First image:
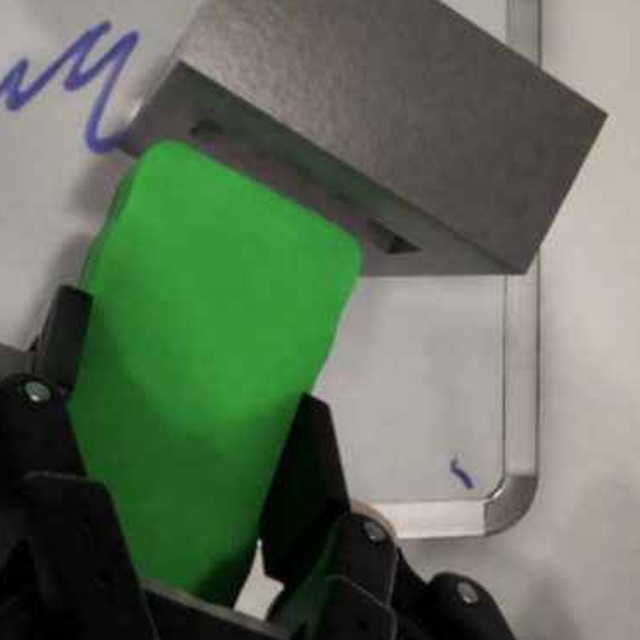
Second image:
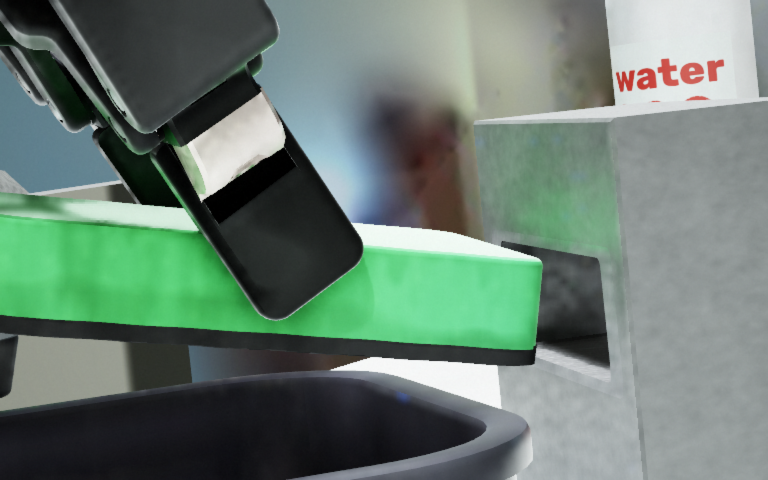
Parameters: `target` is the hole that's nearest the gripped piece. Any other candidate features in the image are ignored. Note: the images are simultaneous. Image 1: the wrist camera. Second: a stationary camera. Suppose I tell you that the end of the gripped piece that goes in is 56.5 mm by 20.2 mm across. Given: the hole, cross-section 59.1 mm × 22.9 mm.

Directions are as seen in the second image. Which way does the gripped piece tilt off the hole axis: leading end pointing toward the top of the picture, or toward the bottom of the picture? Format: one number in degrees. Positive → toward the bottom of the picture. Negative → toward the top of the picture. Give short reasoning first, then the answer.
Leading end at [497, 295]
50 mm back along its center line: [255, 277]
If it were straight, that would be at [251, 328]
The difference has a component of 49.0 px toward the top of the picture
At about 5.21 px/mm, that's 49.0 / 5.21 = 9.4 mm
Its rear end leans asin(9.4 / 50) = 11° that way, so its leading end points toward the bottom of the picture
=> 11

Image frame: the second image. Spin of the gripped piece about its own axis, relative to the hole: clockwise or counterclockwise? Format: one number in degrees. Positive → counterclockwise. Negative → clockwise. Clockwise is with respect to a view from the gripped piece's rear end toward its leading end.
-3

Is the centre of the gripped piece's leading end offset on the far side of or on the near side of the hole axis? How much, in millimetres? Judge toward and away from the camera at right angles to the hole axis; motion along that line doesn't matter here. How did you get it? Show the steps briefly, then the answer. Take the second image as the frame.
The second image: leading end at [497, 295], hole at [551, 306]
The first image: leading end at [252, 195], hole at [303, 190]
Let g be the gap along the axis, d the offset away from the second image's camera, and s the offset downward in the second image
s ≈ -3.6 mm
In the second image it looks 10.4 mm out along the axis: 0.95 g + 0.32 d = 10.4
In the first image it looks -9.7 mm across the axis (right is positive): -1.0 d - 0.08 s = -9.7
Solving: g = 7.6 mm, d = 10.0 mm
=> Far side, 10.0 mm

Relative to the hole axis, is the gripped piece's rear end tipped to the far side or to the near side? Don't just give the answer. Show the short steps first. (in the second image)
If it were straight, the gripped piece would be seen about 73° from end-on
It's seen about 67° from end-on
Its rear end leans 73 - 67 = 6° to the near side, so its leading end points to the far side
=> Near side

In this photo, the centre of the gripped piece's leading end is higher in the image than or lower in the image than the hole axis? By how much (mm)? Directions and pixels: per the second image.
Higher, 3.6 mm

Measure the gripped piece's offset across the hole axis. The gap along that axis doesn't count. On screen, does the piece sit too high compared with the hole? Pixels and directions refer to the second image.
Yes
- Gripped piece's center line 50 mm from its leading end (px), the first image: [171, 395]
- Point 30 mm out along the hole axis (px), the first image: [241, 301]
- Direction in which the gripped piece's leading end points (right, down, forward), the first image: [0.36, -0.89, 0.27]
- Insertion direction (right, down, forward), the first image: [0.48, -0.87, 0.09]
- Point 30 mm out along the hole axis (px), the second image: [403, 326]
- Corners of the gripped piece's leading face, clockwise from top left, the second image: [458, 233], [552, 260], [540, 366], [448, 326]
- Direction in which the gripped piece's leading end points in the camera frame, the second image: [0.94, 0.08, 0.33]
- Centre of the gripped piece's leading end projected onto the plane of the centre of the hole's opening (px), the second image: [533, 290]
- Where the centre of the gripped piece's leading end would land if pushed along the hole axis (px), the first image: [268, 166]

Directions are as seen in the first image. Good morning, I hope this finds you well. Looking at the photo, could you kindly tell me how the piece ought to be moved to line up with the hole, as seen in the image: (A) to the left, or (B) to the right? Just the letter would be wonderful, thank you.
B

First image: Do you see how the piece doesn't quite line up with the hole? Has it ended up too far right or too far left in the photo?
It's ended up too far left.
